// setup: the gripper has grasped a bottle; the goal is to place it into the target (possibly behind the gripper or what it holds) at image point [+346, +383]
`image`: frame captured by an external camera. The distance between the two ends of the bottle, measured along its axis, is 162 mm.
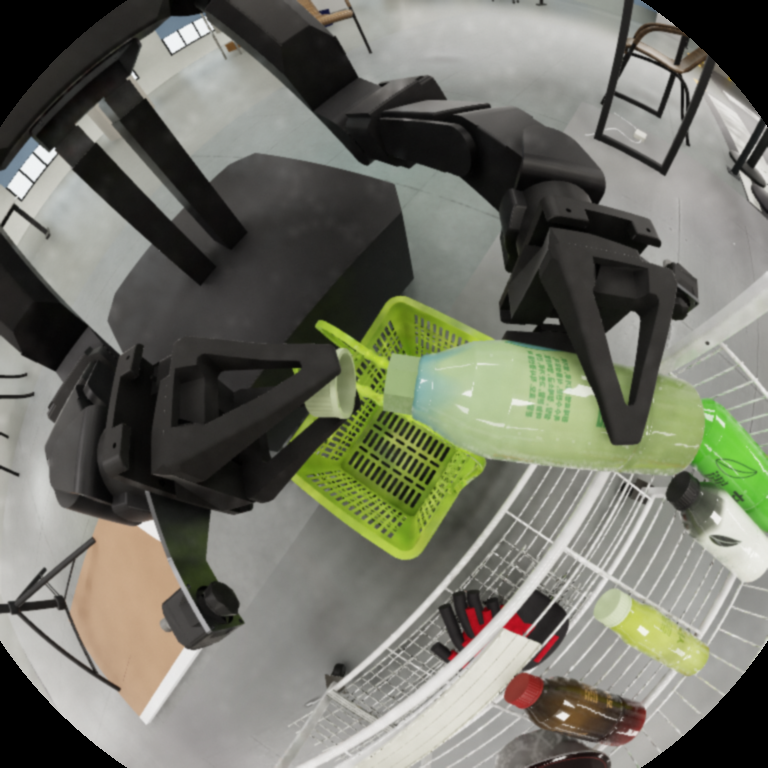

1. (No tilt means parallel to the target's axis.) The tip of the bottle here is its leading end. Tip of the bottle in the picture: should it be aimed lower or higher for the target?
lower
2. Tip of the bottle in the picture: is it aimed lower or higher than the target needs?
higher
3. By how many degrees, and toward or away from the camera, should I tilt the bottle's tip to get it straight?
2.6 degrees, away from the camera.
